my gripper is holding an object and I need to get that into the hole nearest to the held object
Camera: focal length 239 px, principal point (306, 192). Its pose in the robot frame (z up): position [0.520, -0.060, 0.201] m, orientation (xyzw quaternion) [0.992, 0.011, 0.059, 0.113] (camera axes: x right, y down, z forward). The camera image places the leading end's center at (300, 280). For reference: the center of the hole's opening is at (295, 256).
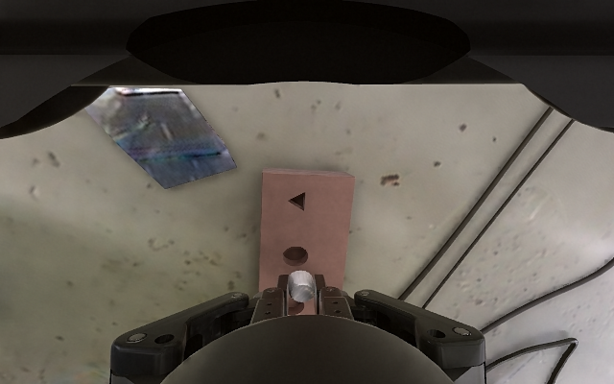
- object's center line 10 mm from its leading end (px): (301, 288)
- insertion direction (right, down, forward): [-0.12, -0.23, 0.97]
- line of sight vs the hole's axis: 28 degrees
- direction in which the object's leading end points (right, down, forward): [-0.11, -0.18, 0.98]
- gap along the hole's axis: 18.1 mm
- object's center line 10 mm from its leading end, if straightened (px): (301, 288)
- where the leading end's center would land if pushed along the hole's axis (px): (298, 267)

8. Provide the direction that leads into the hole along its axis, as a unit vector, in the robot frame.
[0.00, 0.00, -1.00]

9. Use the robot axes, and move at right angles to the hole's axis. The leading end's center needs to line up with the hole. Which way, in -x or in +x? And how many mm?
2.4 mm -x

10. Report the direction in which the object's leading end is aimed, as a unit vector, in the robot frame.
[0.00, -0.04, -1.00]

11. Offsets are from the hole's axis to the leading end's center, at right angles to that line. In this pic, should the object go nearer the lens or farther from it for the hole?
Nearer

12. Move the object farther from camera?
No

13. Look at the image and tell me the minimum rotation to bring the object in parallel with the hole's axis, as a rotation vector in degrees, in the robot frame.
[2, 0, 0]
